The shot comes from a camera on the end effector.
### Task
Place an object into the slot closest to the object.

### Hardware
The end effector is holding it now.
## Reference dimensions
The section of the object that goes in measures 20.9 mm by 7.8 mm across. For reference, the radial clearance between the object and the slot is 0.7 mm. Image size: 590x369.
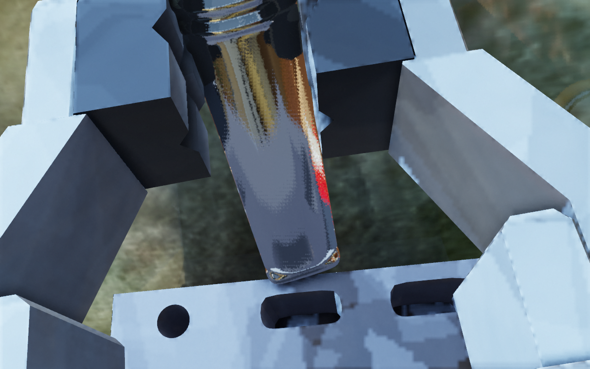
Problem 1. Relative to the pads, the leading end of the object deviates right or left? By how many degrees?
right, 1°

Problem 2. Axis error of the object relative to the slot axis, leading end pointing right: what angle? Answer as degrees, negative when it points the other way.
-1

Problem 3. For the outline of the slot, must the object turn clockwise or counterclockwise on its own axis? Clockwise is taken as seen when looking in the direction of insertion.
clockwise

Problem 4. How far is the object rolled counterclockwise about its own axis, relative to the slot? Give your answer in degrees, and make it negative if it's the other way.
12

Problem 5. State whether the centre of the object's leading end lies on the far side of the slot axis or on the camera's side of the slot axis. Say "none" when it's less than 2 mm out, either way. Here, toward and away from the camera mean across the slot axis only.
far side

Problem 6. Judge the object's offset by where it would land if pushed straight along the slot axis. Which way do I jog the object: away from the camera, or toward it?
toward

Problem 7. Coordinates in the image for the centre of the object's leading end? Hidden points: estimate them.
[303, 265]

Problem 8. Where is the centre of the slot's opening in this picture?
[300, 309]

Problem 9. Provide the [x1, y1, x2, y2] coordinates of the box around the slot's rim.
[260, 290, 341, 328]

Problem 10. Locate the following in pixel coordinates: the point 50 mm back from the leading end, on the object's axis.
[284, 190]

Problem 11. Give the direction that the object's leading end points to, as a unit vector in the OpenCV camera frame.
[0.09, 0.43, 0.90]

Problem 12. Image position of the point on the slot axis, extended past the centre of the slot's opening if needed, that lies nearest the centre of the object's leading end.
[300, 307]

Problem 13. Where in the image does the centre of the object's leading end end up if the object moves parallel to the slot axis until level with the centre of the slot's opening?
[304, 267]

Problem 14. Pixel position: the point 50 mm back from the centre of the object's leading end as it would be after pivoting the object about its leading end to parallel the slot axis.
[281, 191]
